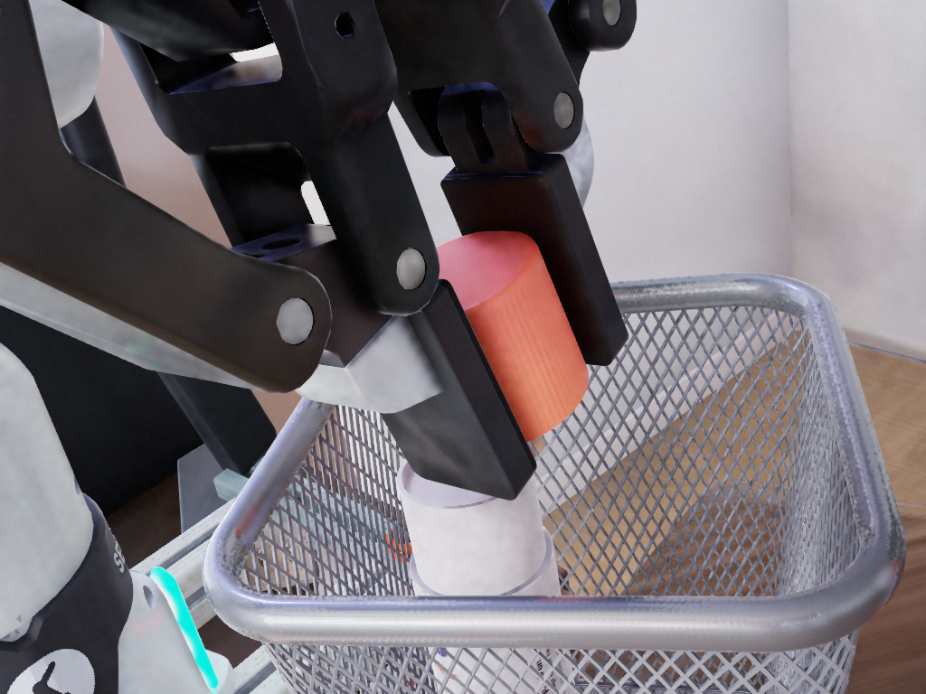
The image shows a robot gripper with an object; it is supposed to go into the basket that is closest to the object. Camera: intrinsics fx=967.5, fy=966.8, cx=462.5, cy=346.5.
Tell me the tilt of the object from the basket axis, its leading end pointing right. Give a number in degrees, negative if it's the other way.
12
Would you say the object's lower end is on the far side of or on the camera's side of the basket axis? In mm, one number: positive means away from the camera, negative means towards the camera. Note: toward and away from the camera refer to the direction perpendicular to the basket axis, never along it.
-1.6
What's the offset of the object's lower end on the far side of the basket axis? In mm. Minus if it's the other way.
-1.6
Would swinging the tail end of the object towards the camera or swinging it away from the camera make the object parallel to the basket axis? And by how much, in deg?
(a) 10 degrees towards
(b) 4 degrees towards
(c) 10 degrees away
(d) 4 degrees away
d
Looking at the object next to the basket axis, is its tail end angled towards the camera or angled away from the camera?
towards
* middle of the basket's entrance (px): (550,407)
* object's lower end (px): (512,397)
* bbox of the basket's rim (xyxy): [199, 274, 883, 599]
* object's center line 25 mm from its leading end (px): (457,275)
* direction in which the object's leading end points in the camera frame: [0.37, 0.79, 0.49]
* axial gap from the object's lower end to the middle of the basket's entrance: 4.1 mm
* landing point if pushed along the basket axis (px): (516,418)
